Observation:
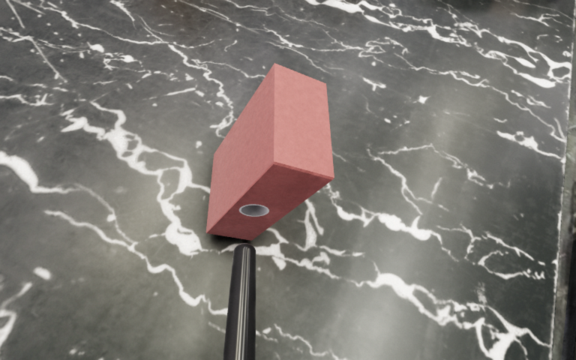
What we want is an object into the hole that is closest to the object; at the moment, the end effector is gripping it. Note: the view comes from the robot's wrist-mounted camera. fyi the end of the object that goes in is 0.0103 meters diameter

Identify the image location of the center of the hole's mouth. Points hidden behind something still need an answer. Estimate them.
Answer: (254, 210)
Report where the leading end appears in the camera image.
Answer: (245, 244)
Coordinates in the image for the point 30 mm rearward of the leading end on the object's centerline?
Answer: (241, 321)
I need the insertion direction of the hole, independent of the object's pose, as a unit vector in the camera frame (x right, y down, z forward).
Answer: [-0.01, -0.88, 0.48]
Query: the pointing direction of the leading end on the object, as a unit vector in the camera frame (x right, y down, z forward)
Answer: [-0.03, -0.81, 0.59]
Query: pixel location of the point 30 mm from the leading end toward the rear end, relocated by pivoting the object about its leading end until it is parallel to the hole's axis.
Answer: (241, 323)
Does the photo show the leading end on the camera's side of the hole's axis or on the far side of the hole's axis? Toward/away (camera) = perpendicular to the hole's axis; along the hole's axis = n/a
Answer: Far side
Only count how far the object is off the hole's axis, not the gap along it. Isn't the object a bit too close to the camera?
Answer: No
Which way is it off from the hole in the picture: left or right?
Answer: Left
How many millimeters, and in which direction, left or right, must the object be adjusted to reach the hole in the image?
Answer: 3 mm, right
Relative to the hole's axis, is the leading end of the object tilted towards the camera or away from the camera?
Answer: Away
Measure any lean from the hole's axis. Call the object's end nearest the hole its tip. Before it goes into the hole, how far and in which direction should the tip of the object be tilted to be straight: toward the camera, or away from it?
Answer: 7.2° toward the camera
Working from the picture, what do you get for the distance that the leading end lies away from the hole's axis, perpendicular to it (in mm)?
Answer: 4 mm
